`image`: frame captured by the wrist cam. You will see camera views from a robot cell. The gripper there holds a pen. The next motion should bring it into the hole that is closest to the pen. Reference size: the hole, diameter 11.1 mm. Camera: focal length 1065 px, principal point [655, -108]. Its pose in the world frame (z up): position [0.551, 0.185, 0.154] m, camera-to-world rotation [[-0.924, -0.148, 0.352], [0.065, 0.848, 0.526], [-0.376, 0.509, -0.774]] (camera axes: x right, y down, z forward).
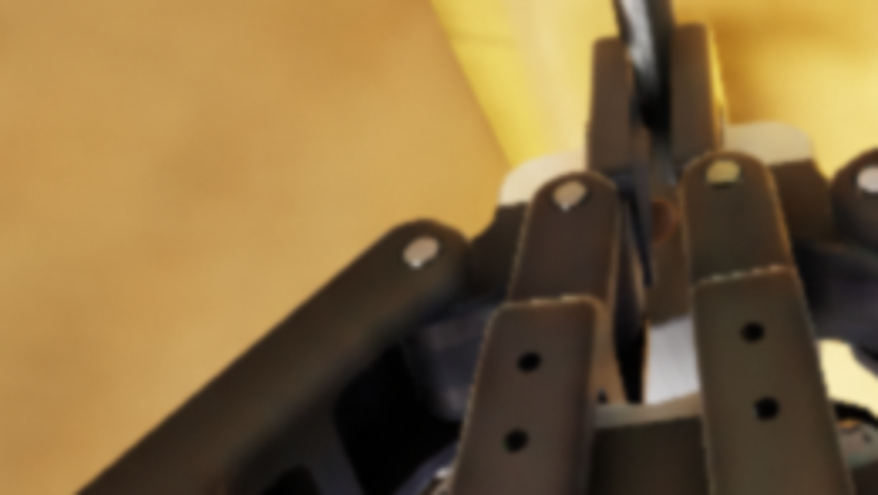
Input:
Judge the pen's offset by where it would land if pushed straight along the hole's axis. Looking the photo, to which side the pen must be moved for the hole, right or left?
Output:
Left
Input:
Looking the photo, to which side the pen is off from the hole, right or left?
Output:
Right
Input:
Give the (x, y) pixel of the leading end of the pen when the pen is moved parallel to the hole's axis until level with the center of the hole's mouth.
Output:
[695, 222]
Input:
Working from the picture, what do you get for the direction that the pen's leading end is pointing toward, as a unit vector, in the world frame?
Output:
[-0.18, 0.97, 0.15]
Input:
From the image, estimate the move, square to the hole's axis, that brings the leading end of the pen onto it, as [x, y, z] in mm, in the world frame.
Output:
[9.2, 2.5, 1.3]
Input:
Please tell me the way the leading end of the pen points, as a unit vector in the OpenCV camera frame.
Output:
[0.17, 0.93, 0.33]
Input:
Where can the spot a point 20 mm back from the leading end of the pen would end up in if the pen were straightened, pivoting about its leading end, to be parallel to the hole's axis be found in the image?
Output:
[639, 83]
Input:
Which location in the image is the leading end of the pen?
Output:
[676, 174]
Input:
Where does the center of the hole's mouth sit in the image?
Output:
[645, 224]
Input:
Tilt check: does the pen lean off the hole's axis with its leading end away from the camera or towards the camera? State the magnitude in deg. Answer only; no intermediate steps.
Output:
4° towards
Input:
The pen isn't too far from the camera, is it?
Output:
No, it isn't.
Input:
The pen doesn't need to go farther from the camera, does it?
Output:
Yes, it does.
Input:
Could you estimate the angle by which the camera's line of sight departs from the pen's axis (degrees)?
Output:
56
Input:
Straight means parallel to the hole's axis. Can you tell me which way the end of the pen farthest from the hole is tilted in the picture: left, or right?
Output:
Right
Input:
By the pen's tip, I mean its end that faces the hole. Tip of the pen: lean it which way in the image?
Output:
Right
